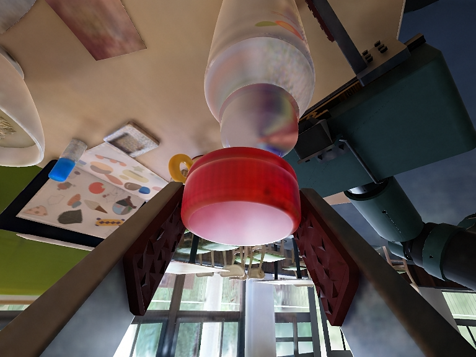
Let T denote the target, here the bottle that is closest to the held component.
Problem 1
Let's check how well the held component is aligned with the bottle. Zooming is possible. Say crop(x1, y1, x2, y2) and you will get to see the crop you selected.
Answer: crop(120, 70, 350, 300)
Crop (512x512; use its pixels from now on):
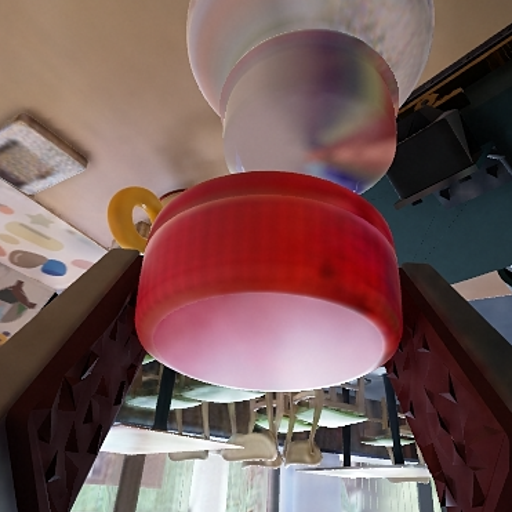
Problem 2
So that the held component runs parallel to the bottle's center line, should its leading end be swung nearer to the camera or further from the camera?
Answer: Nearer
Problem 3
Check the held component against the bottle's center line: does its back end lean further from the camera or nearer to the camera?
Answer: Nearer
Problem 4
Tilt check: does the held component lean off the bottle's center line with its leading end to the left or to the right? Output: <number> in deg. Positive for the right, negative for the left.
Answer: -1
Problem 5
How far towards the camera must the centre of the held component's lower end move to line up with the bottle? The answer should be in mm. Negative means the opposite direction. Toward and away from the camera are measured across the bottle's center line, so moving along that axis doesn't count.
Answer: -2
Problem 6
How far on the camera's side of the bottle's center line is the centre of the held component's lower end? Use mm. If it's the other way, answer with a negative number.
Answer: 2
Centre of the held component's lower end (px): [270, 257]
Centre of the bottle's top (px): [308, 156]
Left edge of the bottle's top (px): [222, 156]
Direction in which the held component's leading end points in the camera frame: [0.04, -0.79, 0.62]
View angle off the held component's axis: 54°
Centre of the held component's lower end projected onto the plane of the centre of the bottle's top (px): [274, 148]
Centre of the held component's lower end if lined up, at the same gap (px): [309, 264]
